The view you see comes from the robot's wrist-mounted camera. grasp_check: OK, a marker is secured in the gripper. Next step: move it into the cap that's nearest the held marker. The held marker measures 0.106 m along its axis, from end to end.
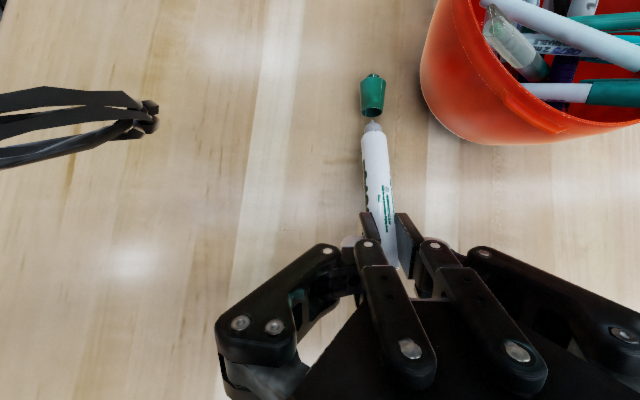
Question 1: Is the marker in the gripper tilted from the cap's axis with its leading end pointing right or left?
left
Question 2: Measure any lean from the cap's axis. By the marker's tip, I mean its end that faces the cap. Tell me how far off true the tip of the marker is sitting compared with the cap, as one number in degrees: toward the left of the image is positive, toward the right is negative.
5.2°
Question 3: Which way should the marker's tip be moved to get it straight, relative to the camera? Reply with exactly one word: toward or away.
toward
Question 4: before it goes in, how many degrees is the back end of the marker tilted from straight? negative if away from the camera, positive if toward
+13.6°
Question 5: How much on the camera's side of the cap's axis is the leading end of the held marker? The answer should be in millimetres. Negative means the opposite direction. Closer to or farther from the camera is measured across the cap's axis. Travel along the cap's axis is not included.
-2.4
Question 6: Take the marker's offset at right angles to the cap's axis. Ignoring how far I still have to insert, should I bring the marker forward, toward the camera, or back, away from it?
I should bring it forward.
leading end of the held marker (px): (372, 120)
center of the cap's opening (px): (371, 112)
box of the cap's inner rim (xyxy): [362, 107, 381, 116]
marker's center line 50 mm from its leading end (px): (377, 181)
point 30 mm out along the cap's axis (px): (370, 152)
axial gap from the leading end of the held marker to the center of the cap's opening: 4.5 mm
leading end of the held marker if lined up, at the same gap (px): (371, 118)
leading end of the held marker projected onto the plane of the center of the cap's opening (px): (372, 114)
